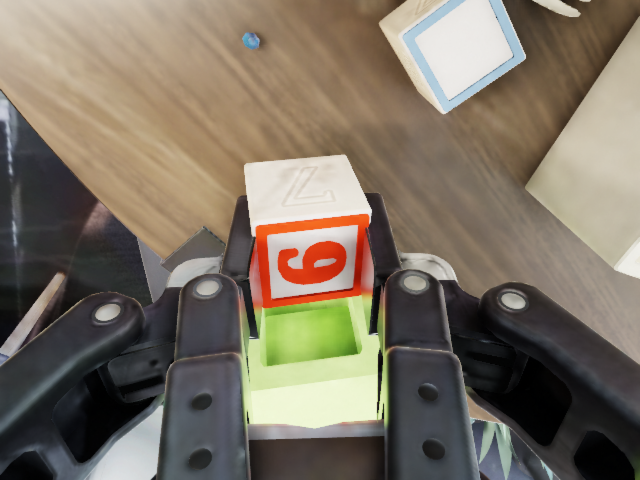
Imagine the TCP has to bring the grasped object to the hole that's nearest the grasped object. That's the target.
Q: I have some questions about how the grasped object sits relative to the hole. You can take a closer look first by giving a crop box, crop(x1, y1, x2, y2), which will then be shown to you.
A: crop(130, 100, 460, 430)
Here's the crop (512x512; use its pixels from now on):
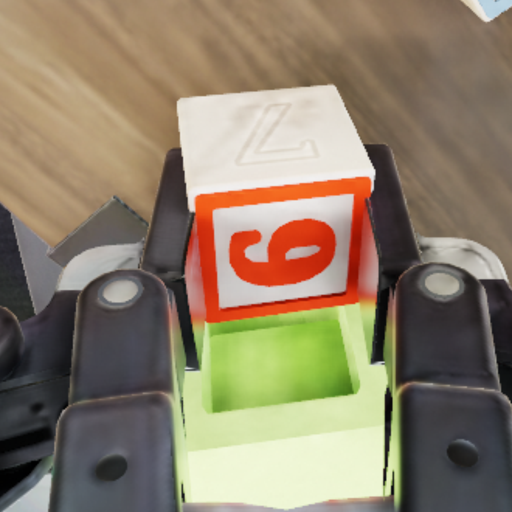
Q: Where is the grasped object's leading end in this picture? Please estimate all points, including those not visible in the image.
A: [270, 261]
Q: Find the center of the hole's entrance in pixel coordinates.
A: [275, 339]
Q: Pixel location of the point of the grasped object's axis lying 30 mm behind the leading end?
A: [268, 133]
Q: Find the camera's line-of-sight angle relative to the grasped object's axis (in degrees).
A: 47°
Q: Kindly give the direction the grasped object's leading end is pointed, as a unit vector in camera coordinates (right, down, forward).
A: [0.00, 0.78, 0.63]
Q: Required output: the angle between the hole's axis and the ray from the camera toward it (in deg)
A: 37°
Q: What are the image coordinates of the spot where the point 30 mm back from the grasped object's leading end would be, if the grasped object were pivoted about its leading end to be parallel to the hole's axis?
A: [256, 140]
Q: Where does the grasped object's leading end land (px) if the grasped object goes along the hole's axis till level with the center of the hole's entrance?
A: [278, 321]
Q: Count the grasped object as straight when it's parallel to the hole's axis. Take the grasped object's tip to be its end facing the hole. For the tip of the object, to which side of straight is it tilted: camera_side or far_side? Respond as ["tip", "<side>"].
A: ["tip", "camera_side"]
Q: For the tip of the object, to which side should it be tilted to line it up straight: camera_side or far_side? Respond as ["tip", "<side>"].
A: ["tip", "far_side"]
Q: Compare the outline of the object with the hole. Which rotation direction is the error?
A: Counterclockwise
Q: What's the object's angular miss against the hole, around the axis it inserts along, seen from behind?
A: 4 degrees counterclockwise
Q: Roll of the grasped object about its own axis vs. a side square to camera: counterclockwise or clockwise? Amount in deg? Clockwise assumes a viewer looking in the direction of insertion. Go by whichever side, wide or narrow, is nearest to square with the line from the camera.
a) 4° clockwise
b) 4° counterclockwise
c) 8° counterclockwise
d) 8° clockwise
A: c
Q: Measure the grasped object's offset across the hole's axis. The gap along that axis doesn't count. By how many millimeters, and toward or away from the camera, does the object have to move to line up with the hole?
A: 4.8 mm toward the camera.
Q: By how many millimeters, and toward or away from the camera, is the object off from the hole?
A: 4.8 mm away from the camera.
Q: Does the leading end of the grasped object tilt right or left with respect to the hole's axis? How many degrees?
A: Left, 4°
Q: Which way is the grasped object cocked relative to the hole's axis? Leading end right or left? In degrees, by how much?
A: Left, 4°
